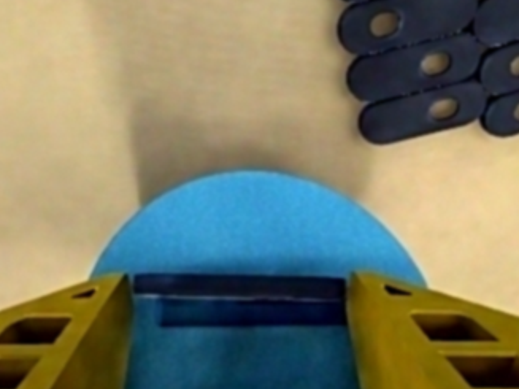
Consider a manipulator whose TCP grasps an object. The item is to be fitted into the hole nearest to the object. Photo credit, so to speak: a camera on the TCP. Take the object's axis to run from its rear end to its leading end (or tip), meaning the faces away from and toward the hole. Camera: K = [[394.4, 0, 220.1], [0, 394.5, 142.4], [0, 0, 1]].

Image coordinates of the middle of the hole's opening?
[255, 306]
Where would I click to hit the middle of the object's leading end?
[238, 290]
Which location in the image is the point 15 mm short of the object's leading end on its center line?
[239, 287]
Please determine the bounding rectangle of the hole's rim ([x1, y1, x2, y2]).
[152, 287, 361, 327]
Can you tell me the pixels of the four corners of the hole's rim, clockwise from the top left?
[156, 289], [352, 287], [361, 325], [152, 327]
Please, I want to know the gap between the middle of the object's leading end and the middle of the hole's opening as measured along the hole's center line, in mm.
9.9 mm
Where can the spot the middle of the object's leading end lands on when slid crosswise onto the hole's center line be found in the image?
[256, 291]
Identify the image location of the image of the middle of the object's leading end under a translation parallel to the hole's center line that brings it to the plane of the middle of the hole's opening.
[238, 305]
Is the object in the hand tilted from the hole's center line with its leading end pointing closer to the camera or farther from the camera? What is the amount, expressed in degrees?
farther, 21 degrees
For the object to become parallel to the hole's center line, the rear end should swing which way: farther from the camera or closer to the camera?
farther
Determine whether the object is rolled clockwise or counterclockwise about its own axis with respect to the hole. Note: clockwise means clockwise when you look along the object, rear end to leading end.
clockwise
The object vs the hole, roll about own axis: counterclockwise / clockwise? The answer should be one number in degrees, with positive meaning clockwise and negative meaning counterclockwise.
2
